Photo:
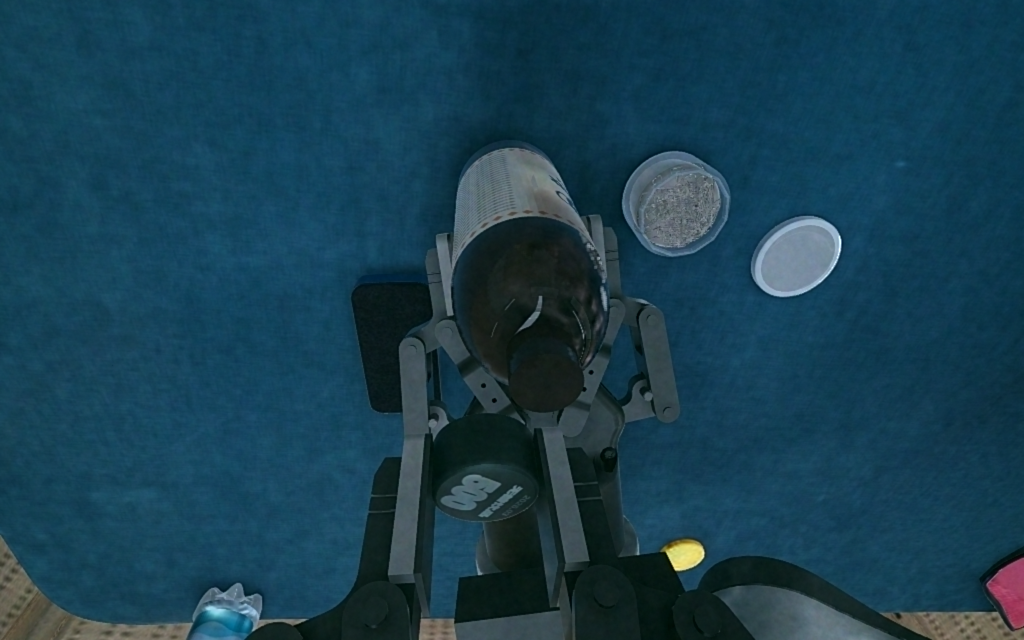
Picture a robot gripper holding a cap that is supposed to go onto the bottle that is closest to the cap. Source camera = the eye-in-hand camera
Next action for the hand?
Tilt the cap's rear end 8.0 deg nearer to the camera, pivoting on its leading end. Shift the cap 20.5 mm to the right and 0.9 mm nearer to the camera. Then push it straight on.
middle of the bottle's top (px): (546, 384)
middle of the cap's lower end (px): (483, 444)
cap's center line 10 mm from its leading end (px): (485, 476)
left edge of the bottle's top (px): (508, 389)
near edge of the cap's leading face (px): (477, 413)
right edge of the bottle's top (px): (584, 380)
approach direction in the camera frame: [-0.07, -0.53, 0.84]
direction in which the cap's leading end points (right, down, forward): [-0.08, -0.64, 0.76]
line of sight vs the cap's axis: 54.2 deg
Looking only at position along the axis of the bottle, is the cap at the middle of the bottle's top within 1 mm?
no
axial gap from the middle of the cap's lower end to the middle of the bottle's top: 21.5 mm
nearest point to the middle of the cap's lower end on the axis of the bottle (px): (556, 434)
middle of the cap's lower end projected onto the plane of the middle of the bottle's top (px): (482, 394)
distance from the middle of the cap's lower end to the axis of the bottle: 20.6 mm
